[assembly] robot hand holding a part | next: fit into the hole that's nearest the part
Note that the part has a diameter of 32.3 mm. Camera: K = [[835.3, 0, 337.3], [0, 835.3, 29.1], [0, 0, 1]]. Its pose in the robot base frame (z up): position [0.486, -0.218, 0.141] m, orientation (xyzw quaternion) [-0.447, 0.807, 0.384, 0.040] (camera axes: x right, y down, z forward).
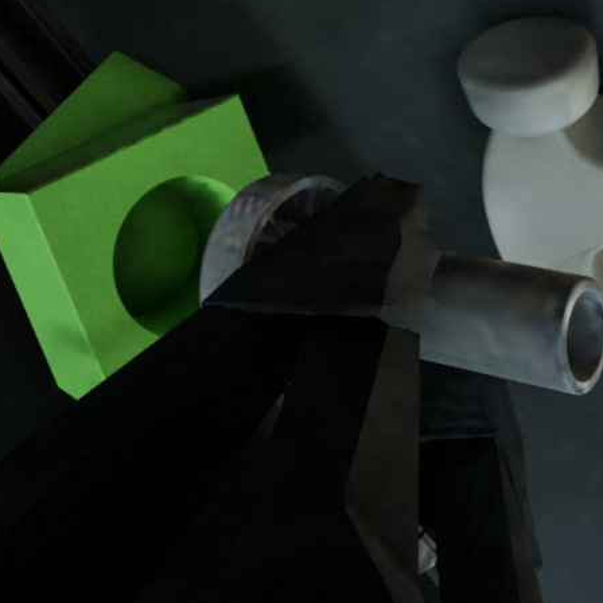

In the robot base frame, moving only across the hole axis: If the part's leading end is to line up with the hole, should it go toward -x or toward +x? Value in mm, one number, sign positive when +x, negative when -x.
-6.8

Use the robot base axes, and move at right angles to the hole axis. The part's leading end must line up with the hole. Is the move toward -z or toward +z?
-z

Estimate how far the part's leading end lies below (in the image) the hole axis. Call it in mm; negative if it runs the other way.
0.0

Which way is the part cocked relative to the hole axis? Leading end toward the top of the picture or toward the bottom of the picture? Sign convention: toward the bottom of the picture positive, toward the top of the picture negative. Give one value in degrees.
-1.3

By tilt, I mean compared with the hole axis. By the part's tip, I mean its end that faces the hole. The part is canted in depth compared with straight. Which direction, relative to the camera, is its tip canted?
Toward the camera

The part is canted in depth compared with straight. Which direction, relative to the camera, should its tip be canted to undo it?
Away from the camera

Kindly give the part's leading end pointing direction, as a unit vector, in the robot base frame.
[0.23, 0.96, -0.13]

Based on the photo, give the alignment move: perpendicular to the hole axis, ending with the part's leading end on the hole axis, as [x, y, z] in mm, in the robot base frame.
[-6.8, -1.1, -4.2]

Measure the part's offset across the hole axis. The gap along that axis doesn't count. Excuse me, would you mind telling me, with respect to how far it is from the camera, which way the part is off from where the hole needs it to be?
Too near the camera

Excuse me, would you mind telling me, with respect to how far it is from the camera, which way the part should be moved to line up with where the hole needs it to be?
Farther from the camera
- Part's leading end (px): (269, 269)
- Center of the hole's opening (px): (190, 255)
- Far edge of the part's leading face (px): (330, 279)
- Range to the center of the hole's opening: 19.2 cm
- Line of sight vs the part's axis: 45.4°
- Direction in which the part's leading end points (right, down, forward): [-0.75, 0.04, 0.66]
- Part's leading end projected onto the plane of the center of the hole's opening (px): (156, 249)
